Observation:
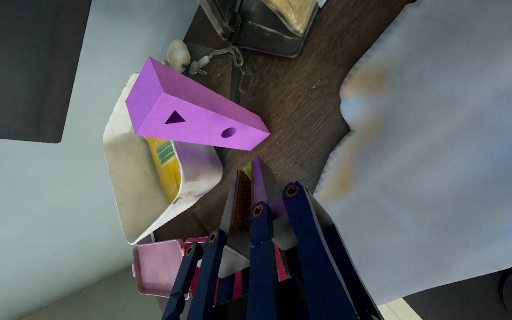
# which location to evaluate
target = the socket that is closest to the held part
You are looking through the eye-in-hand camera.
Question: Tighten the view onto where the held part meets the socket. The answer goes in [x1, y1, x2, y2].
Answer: [190, 110, 290, 210]
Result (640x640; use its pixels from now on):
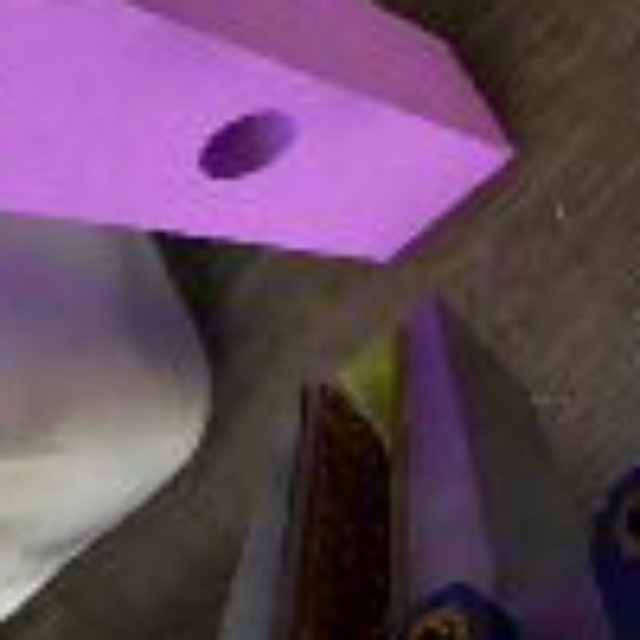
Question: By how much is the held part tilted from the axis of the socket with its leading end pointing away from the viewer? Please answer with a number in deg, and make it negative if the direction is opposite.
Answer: -10
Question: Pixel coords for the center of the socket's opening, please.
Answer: x=248, y=146
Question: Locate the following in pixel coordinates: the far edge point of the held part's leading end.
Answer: x=376, y=351
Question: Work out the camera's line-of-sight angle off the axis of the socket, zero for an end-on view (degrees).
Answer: 59°
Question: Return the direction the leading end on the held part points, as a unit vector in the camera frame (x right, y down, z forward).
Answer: [-0.55, -0.82, 0.12]
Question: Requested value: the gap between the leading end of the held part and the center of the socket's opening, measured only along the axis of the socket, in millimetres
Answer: 38.3 mm
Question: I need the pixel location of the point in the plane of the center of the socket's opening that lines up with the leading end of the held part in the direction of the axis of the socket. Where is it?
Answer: x=257, y=130
